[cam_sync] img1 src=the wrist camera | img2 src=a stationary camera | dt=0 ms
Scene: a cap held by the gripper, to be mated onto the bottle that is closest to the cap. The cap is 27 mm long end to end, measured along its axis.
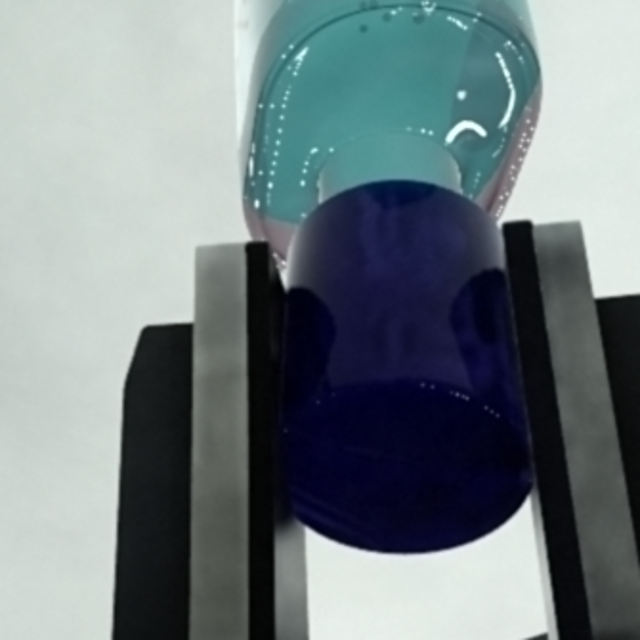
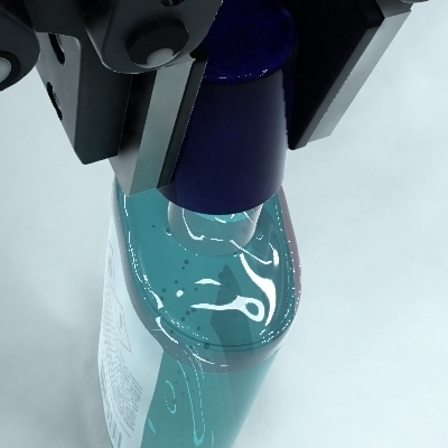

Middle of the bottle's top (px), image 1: (387, 181)
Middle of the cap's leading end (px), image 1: (398, 263)
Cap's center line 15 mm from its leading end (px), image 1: (399, 373)
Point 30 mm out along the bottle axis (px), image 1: (413, 430)
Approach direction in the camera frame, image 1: [-0.02, -0.75, 0.67]
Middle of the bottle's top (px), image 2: (212, 218)
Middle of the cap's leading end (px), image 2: (217, 165)
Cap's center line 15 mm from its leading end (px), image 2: (216, 93)
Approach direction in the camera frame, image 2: [-0.27, 0.44, 0.86]
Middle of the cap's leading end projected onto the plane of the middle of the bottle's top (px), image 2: (207, 207)
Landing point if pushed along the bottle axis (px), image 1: (388, 167)
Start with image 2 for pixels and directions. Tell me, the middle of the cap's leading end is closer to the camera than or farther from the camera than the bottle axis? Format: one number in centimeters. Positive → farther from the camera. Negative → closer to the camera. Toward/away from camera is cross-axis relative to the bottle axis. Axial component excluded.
0.20
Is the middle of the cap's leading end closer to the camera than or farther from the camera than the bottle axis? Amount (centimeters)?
0.20 cm farther
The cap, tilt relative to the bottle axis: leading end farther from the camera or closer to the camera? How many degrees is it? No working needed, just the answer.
8 degrees closer
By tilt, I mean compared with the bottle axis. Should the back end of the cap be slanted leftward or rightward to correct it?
It should be slanted rightward.
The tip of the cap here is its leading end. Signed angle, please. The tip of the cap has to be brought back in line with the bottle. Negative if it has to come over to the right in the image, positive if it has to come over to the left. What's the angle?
10°
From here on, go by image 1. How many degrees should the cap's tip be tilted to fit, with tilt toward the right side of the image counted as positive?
-3°
